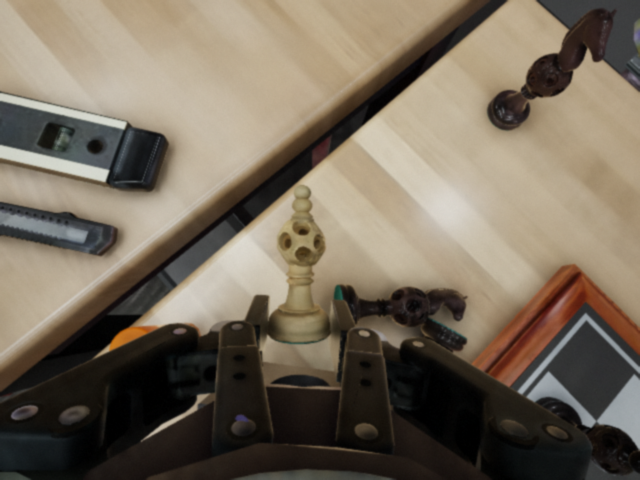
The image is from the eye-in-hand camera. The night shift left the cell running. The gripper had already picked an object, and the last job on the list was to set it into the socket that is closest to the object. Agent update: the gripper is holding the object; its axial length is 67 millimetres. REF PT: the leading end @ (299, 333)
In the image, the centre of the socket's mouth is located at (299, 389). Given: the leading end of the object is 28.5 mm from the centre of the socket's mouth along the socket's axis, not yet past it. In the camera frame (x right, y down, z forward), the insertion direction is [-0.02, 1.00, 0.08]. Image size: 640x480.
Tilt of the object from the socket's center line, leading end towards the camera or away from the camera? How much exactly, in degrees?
0.3° away

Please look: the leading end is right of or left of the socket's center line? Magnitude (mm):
0.5 mm left

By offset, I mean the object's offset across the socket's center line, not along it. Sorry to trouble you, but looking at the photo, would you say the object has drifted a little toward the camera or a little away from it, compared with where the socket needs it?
toward

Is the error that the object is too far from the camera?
No
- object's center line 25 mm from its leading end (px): (299, 279)
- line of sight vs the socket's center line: 63.0°
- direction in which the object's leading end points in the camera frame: [-0.02, 1.00, 0.09]
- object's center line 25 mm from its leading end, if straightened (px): (299, 279)
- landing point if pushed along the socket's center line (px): (297, 393)
